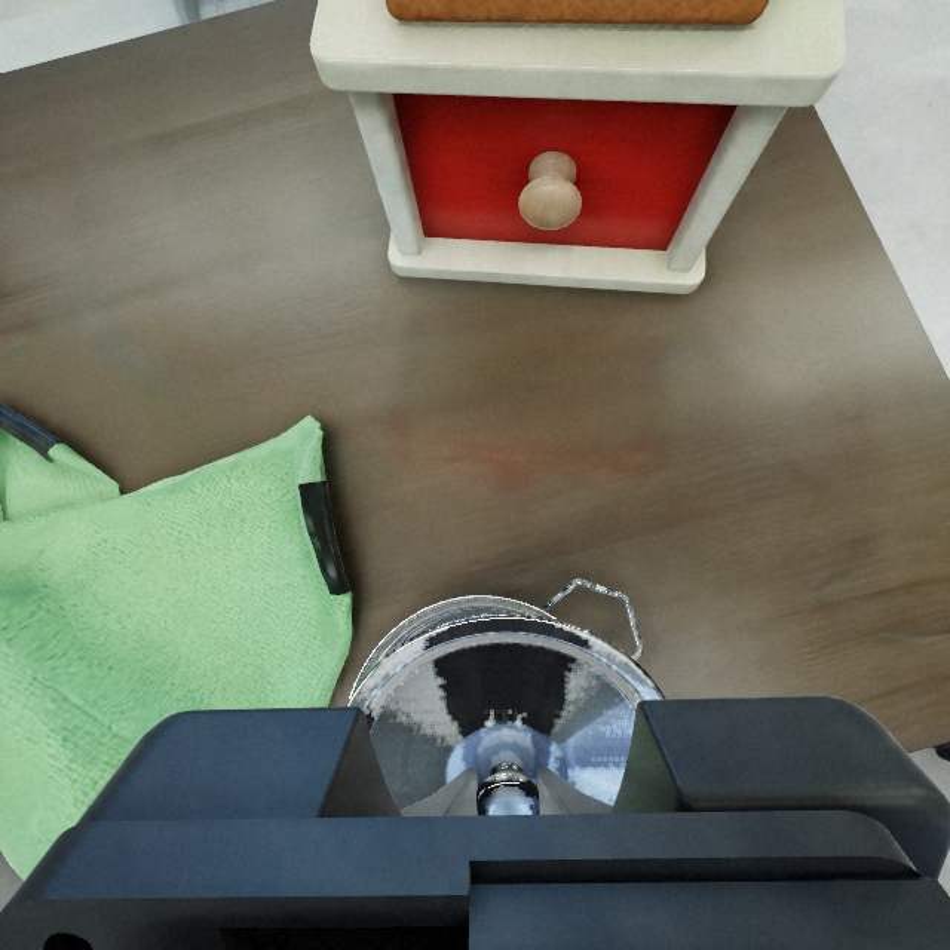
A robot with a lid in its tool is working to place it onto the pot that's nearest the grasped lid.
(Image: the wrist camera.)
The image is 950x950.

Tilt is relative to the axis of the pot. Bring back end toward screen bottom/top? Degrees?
Toward screen top, 24°
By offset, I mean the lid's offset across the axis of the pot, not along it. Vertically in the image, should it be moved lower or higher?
Lower
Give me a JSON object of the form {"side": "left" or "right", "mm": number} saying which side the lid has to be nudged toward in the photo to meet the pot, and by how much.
{"side": "left", "mm": 8.4}
